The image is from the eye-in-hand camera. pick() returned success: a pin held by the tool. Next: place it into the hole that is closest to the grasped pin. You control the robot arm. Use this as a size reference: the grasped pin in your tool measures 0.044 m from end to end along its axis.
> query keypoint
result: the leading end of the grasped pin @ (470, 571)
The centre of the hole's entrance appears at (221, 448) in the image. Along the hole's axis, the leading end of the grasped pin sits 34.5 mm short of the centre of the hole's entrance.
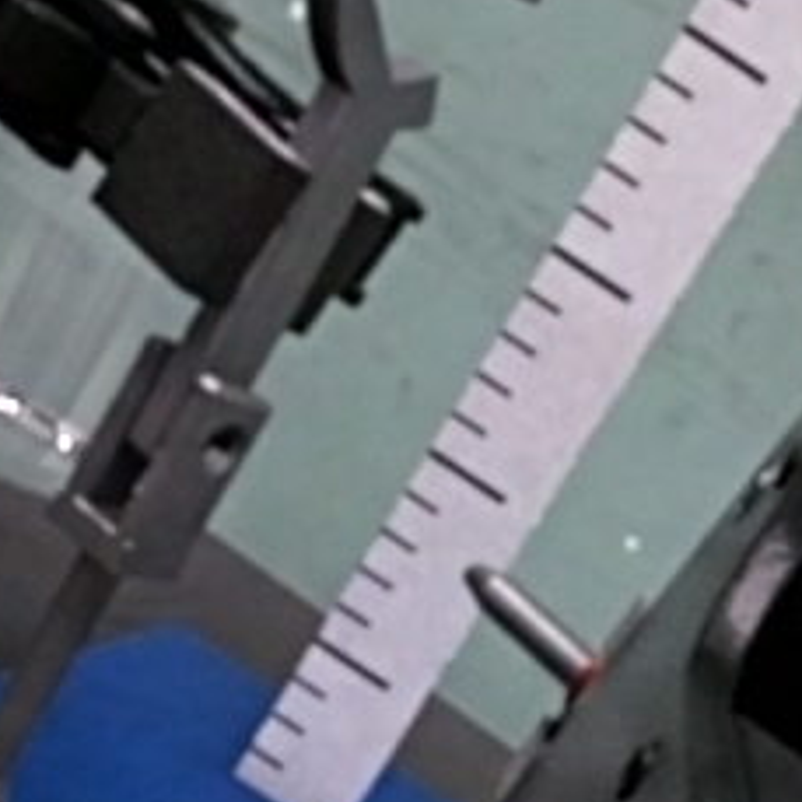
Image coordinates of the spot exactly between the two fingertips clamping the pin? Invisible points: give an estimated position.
(644, 726)
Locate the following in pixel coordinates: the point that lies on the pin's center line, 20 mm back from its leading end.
(586, 676)
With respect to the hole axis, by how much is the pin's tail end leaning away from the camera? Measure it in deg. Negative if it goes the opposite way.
-8
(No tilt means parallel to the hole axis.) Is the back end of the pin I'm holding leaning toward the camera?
Yes.
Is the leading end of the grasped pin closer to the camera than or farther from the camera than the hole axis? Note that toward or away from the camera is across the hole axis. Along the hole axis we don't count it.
farther
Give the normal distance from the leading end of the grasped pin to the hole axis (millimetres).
7 mm
